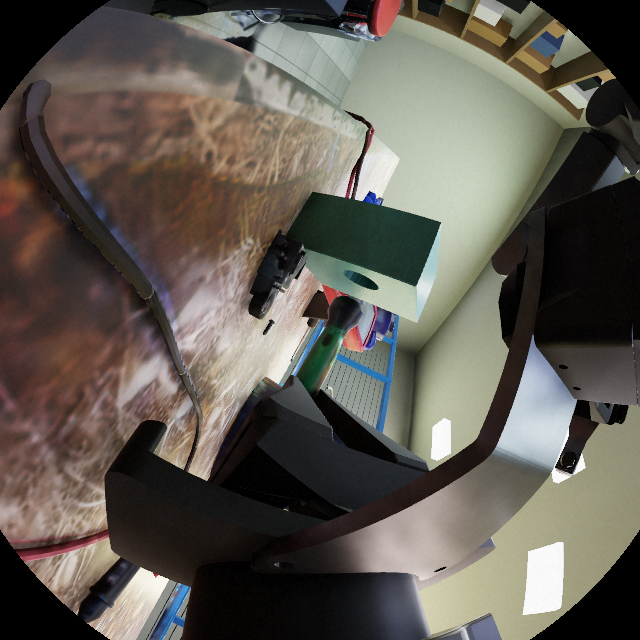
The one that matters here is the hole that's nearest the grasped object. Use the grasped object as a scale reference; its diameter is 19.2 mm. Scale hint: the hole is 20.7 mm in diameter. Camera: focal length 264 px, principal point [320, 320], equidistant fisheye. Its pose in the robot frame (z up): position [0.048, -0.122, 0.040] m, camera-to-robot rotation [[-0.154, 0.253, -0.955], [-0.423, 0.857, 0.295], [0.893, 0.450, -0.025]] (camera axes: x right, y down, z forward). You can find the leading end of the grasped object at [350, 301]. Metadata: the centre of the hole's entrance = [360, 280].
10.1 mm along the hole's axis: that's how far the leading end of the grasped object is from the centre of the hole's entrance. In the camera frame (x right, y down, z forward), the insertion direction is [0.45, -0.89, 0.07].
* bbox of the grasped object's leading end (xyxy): [338, 294, 363, 308]
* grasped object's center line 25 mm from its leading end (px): [330, 340]
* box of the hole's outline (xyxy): [342, 270, 378, 290]
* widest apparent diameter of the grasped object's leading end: 28 px
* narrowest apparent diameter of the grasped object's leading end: 8 px
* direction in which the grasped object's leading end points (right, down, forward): [0.47, -0.87, 0.17]
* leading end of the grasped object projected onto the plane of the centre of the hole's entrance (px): [358, 286]
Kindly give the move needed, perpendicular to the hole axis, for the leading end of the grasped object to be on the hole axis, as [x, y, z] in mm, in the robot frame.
[12.4, -4.8, -0.8]
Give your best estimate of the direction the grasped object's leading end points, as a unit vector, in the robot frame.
[-0.45, -0.89, 0.03]
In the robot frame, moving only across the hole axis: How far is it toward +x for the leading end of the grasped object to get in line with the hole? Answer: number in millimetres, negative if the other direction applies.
12.4
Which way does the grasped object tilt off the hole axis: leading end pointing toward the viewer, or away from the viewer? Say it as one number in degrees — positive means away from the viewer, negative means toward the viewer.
6
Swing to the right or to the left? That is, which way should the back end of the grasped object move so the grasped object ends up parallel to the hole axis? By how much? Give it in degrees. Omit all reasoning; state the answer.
right, 1 deg
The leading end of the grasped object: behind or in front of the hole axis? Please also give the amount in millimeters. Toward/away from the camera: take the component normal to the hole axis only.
behind, 13.3 mm
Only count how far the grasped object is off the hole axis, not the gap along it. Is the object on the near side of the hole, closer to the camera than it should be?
No
